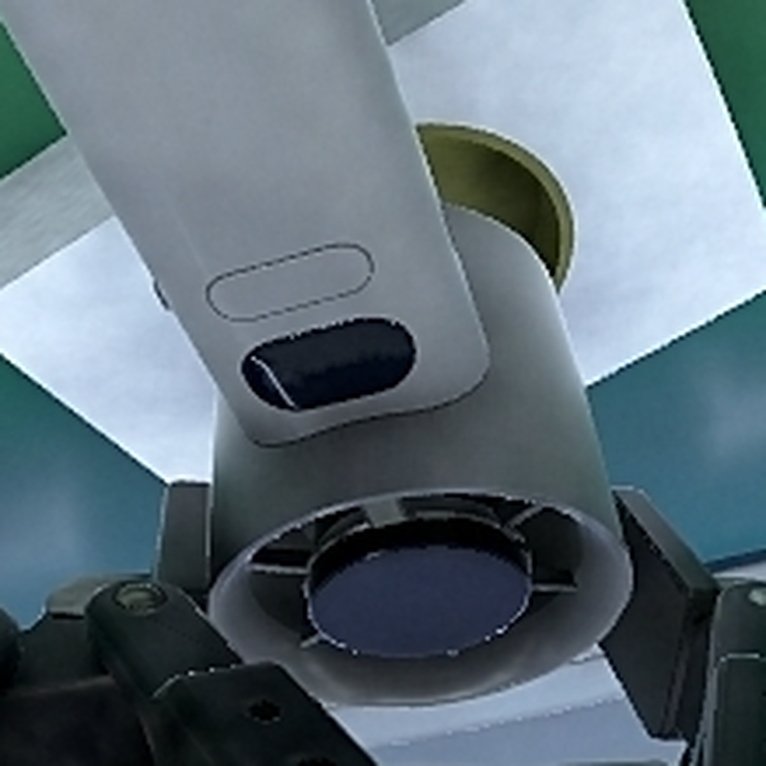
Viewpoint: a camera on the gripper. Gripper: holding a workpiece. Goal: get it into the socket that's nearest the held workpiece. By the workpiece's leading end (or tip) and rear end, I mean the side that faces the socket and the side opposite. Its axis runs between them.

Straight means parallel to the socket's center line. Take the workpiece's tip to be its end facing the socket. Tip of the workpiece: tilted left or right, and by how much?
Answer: Right by 8°
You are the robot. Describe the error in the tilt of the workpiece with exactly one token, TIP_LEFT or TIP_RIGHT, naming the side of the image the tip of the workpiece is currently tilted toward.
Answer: TIP_RIGHT
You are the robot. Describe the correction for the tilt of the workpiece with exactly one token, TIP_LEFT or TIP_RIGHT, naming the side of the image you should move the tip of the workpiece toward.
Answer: TIP_LEFT
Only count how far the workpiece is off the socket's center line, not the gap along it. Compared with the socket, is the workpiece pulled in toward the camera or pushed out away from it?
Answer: Pushed out
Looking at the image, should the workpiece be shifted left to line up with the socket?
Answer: No
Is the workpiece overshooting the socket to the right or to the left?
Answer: left
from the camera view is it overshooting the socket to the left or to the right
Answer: to the left
